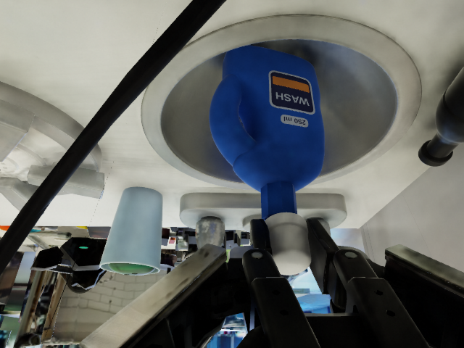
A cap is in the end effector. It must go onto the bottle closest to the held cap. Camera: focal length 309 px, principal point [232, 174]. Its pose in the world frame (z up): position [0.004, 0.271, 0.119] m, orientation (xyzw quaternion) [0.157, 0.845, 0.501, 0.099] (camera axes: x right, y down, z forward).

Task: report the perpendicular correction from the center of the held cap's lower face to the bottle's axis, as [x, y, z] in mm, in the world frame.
[1.9, -0.6, 0.0]
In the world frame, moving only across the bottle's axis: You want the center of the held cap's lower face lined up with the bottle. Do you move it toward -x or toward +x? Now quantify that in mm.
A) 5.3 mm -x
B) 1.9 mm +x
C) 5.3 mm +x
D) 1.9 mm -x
B
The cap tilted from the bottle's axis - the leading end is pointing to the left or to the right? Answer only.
Left
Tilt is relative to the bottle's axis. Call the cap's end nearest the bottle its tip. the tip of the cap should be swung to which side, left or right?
right
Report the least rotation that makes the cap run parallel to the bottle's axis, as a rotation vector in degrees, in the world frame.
[-22, 9, 0]
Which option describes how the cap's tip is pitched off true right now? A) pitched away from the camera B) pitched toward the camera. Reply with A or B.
A
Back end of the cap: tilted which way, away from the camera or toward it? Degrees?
Toward the camera, 23.6°
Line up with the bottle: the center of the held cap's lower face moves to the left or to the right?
Left
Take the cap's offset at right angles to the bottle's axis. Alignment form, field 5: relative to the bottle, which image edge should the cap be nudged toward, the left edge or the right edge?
Left edge
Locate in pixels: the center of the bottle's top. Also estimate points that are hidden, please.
[279, 219]
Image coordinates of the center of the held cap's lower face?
[283, 228]
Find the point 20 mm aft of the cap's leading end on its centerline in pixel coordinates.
[288, 258]
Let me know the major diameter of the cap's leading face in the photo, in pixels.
46 px
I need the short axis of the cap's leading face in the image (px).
31 px
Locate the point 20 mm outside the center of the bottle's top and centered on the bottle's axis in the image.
[282, 255]
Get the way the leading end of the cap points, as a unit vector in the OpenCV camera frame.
[0.01, -0.61, 0.79]
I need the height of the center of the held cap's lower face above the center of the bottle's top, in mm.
5.3 mm
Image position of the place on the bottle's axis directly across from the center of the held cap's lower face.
[280, 228]
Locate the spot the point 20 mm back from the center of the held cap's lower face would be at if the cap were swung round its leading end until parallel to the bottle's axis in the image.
[286, 265]
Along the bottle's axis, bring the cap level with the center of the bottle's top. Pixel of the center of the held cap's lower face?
[283, 219]
